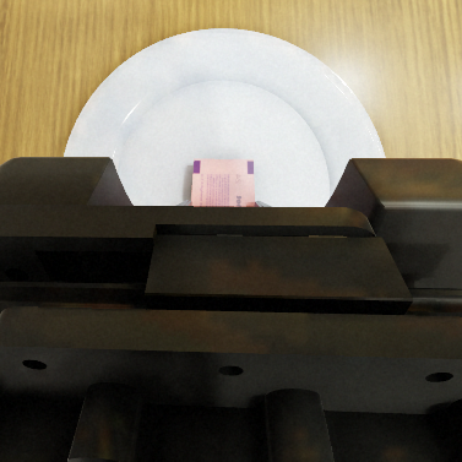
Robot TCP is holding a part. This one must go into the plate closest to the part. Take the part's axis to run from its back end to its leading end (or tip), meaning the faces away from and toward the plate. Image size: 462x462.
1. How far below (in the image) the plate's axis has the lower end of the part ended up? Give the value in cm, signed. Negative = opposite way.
+1.54

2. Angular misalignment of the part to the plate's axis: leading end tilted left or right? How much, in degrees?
Can't tell exactly from this view: probably between 20° left and 8° right. I'd look again from closer, or from another side.

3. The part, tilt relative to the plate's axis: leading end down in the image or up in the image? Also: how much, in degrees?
Can't tell exactly from this view: probably between 3° down and 31° down. A closer look or another angle would help.
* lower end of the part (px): [223, 217]
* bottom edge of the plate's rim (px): [222, 351]
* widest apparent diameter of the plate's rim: 309 px
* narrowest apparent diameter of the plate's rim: 298 px
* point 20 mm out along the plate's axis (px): [222, 189]
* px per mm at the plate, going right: 1.8
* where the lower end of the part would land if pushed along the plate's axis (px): [223, 213]
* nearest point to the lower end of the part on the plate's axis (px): [221, 187]
